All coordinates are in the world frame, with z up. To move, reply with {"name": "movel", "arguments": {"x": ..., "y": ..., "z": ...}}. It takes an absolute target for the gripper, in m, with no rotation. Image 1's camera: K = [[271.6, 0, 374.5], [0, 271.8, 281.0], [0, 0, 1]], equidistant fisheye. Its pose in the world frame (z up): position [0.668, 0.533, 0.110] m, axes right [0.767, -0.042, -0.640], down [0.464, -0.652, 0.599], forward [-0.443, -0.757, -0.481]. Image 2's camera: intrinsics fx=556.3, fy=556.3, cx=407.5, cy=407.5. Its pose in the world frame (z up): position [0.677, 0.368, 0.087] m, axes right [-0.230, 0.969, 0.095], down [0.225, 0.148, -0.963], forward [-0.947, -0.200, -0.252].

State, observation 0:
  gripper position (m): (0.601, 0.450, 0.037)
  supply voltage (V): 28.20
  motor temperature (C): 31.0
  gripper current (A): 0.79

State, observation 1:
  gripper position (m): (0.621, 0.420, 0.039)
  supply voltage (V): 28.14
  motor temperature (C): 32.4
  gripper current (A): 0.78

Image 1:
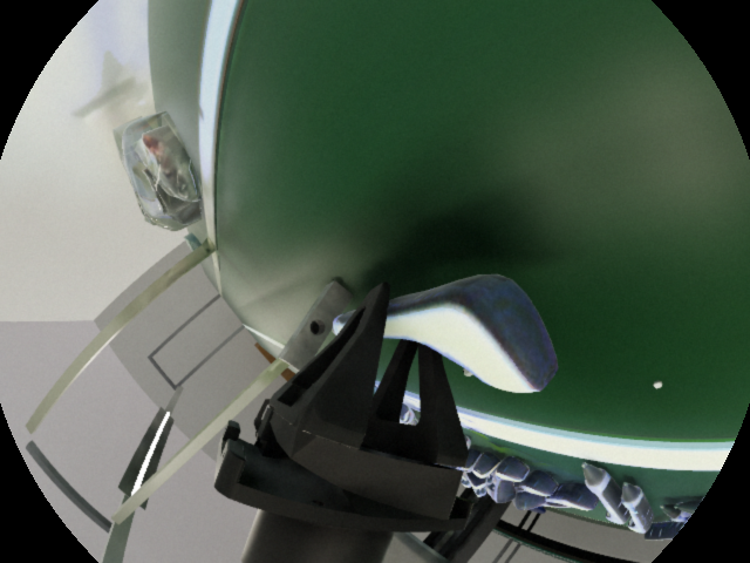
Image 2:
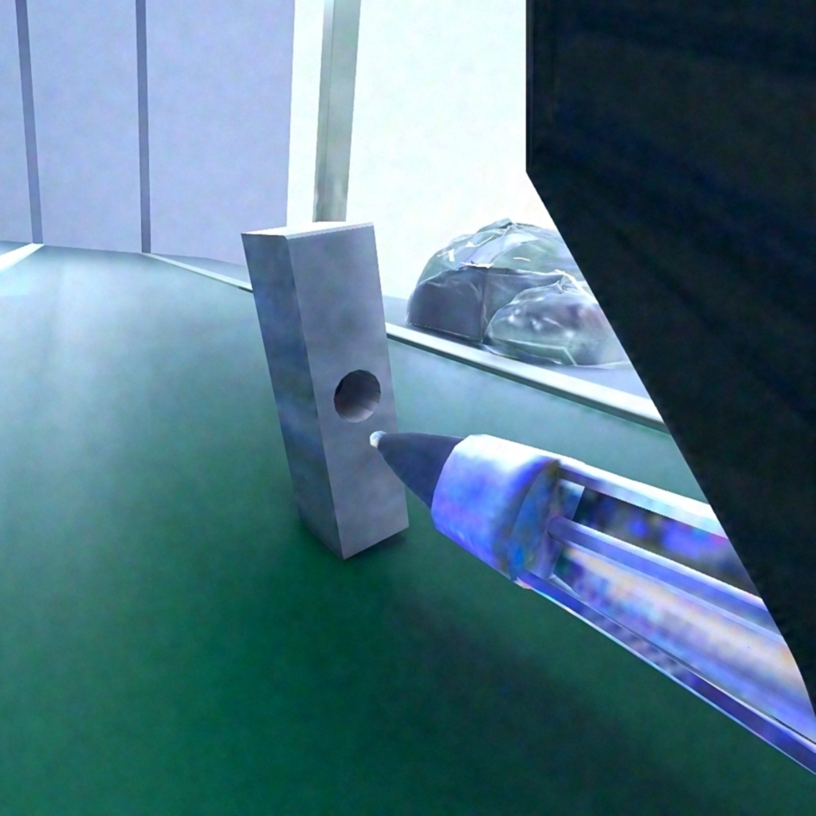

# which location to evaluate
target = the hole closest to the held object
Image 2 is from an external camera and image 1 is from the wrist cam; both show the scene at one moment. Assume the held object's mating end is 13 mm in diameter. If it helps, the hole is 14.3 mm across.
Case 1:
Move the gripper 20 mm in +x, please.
{"name": "movel", "arguments": {"x": 0.641, "y": 0.420, "z": 0.039}}
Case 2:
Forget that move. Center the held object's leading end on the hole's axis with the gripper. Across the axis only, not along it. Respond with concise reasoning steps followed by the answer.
Now at (0.621, 0.420, 0.039)
Move by (-0.006, 0.005, 0.004)
x: 0.621 - 0.006 = 0.615
y: 0.420 + 0.005 = 0.425
z: 0.039 + 0.004 = 0.043
Answer: {"name": "movel", "arguments": {"x": 0.615, "y": 0.425, "z": 0.043}}
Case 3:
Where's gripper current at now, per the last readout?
0.78 A
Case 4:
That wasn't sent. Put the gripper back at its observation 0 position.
{"name": "movel", "arguments": {"x": 0.601, "y": 0.450, "z": 0.037}}
